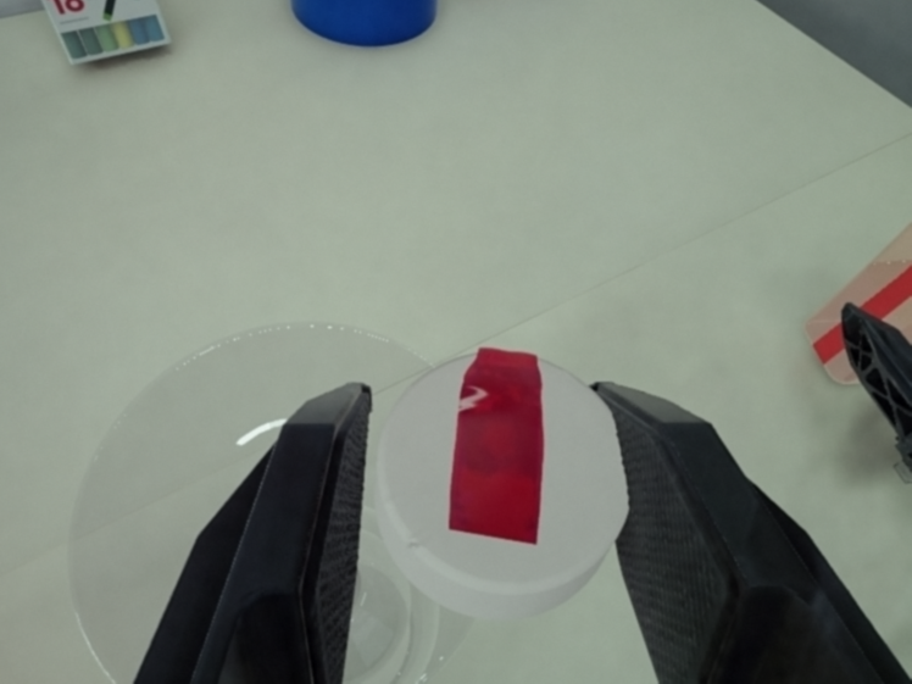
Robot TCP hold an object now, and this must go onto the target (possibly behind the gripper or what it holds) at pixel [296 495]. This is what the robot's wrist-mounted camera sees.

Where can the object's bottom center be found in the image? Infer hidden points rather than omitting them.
(495, 489)
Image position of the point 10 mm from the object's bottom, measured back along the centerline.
(501, 467)
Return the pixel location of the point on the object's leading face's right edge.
(615, 495)
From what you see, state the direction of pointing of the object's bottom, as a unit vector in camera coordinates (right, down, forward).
[-0.03, 0.56, 0.83]
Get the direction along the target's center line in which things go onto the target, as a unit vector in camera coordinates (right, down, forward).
[-0.09, 0.54, 0.84]
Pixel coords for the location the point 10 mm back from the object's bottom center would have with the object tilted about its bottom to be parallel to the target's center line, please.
(506, 468)
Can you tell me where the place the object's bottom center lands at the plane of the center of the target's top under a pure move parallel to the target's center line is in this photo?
(493, 494)
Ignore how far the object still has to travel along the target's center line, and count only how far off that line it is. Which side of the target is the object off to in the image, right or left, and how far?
Right, 33 mm
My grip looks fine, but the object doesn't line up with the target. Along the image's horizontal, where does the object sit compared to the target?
To the right of it.
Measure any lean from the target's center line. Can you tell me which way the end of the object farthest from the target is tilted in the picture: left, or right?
Left
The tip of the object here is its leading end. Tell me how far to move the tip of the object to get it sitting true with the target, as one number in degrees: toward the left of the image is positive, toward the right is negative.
4°
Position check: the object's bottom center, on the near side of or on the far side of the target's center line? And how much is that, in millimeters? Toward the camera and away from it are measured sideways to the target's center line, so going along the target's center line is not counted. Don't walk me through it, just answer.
3 mm to the far side
